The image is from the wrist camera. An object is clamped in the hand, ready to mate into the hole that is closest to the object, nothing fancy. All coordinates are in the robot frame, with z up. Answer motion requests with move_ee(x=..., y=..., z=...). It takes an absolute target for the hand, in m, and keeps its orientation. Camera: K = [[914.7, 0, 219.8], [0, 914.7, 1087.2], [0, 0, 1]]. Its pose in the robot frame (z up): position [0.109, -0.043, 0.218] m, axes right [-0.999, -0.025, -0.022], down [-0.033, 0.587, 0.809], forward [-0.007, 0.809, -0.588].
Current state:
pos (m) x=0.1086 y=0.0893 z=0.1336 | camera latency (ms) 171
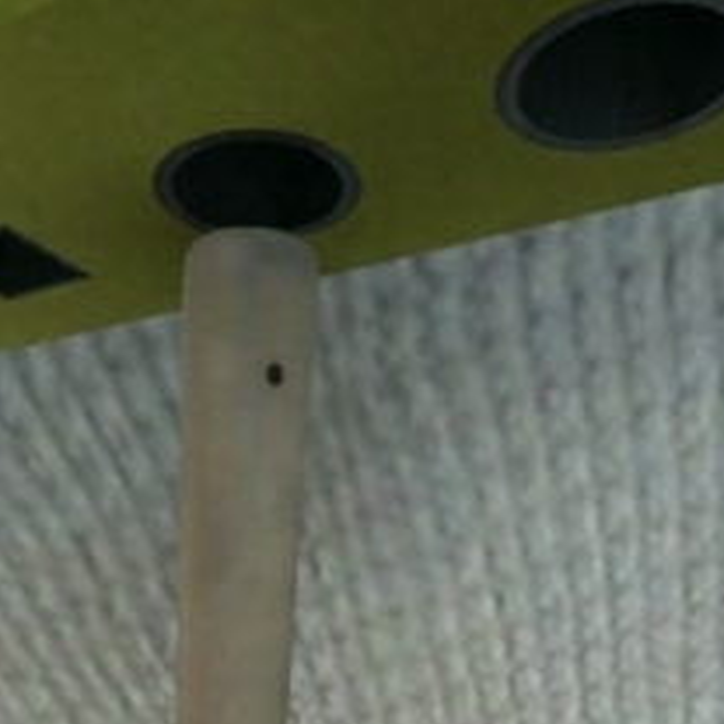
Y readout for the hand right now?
0.0893
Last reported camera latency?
171 ms
